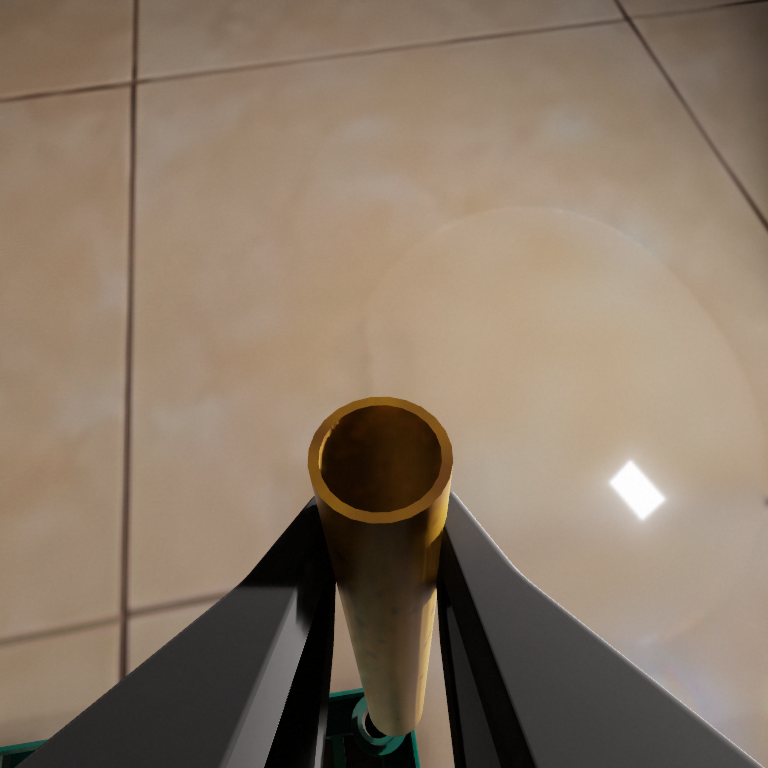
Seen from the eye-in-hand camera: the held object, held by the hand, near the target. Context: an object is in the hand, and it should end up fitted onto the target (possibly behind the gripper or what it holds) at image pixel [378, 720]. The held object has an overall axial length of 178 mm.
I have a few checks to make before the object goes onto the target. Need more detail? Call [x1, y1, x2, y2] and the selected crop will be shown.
[310, 618, 460, 768]
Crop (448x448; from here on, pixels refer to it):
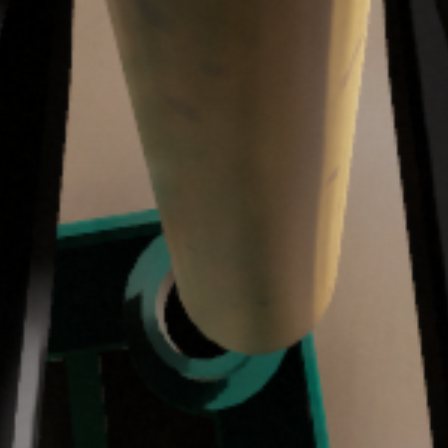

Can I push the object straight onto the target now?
Not yet. Tilt the object's top 6.7 degrees toward the bottom of the picture, pivoting on its lower end. Shift the object 6.7 mm to the left and 4.0 mm toward the bottom of the picture. Then guide it straight on.

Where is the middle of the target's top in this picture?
(203, 305)

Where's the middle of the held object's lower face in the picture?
(255, 262)

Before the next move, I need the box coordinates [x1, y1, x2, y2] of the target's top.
[141, 237, 264, 376]

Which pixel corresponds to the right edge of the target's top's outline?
(265, 305)

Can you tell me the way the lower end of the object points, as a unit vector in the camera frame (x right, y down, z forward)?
[0.03, 0.59, 0.80]

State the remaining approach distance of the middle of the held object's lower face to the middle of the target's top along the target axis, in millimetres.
Unclear from nearly end-on: about 12 to 40 mm. A look from the side would help.

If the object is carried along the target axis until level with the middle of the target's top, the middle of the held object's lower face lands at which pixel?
(255, 270)

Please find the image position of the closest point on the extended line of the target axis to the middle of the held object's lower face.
(199, 300)

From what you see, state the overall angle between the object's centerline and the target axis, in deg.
6.7
